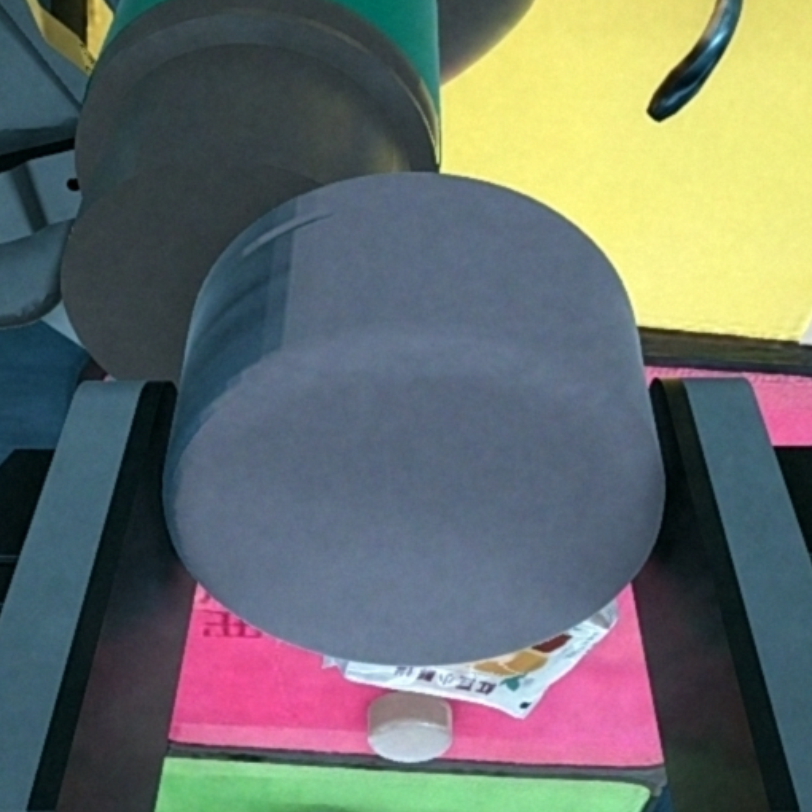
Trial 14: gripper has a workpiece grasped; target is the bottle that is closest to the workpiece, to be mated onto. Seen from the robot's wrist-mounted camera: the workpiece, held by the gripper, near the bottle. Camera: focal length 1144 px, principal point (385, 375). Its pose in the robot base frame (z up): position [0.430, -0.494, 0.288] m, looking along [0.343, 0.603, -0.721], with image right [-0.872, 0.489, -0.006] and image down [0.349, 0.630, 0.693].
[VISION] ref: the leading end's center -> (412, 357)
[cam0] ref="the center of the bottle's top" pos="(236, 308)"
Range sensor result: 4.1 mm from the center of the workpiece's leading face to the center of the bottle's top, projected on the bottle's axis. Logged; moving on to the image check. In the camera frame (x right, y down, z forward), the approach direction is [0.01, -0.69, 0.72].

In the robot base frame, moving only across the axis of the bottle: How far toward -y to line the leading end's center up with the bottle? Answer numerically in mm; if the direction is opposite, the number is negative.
9.7
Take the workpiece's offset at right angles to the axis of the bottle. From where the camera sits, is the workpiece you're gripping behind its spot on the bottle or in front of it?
Behind
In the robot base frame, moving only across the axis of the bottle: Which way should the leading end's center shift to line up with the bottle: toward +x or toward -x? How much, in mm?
12.8 mm +x
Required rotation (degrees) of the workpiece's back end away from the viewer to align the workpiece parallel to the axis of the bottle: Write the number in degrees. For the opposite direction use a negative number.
1
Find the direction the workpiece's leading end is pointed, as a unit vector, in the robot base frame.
[0.00, 0.02, -1.00]
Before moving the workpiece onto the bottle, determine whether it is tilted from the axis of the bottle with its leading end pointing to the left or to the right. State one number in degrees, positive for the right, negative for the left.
1
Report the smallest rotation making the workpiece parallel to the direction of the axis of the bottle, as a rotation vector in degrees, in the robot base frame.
[-1, 0, 0]
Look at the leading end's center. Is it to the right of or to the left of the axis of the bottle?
right
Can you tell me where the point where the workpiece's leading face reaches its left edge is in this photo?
(190, 340)
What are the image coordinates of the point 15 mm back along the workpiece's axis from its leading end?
(412, 482)
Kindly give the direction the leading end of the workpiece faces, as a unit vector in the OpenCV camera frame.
[0.02, -0.68, 0.74]
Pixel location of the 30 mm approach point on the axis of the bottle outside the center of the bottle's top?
(194, 580)
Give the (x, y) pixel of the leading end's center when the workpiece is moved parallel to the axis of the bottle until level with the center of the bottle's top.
(411, 326)
